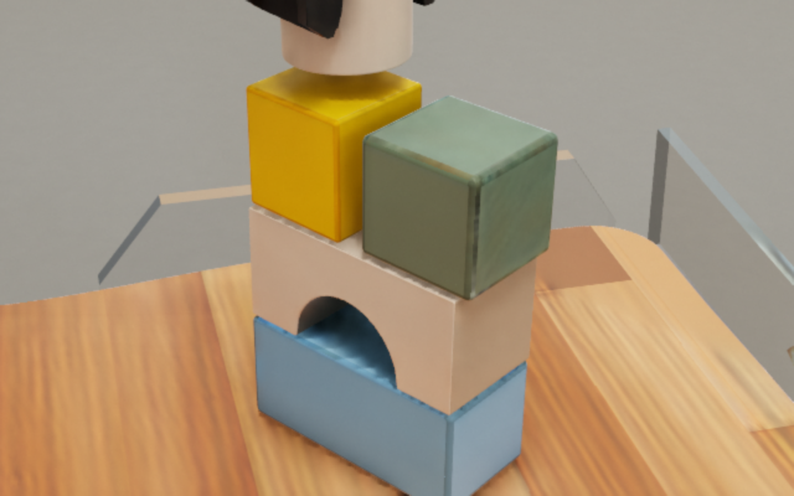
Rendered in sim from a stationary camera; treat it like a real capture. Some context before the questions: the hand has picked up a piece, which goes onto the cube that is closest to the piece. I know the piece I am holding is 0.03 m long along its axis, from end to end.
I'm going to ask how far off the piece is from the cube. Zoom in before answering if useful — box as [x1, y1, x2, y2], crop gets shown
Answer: [160, 0, 530, 370]
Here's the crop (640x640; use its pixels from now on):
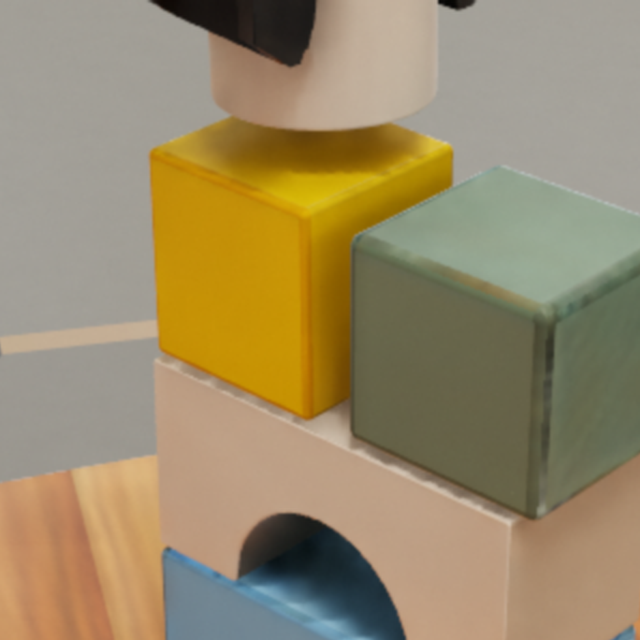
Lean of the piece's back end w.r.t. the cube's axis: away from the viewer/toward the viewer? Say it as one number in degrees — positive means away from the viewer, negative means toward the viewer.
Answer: 3
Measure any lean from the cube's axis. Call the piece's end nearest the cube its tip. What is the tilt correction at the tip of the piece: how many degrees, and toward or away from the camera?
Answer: 3° away from the camera
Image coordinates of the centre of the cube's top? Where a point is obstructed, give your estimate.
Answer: (302, 143)
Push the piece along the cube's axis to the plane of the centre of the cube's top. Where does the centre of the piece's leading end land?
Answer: (324, 134)
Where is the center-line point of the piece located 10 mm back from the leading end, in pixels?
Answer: (322, 16)
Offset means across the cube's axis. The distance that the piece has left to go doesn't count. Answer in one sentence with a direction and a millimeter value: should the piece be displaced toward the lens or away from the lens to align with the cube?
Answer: It should be displaced 3.1 mm toward the lens.
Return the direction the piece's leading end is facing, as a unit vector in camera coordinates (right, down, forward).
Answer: [0.00, 0.89, 0.46]
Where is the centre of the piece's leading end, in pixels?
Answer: (324, 92)
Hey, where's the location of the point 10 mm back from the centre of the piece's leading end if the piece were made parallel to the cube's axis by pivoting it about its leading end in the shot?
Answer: (323, 17)
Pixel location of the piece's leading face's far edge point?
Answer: (323, 56)
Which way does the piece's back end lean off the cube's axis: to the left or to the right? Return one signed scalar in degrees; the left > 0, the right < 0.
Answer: 1
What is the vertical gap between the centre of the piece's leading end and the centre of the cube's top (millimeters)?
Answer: 5.7
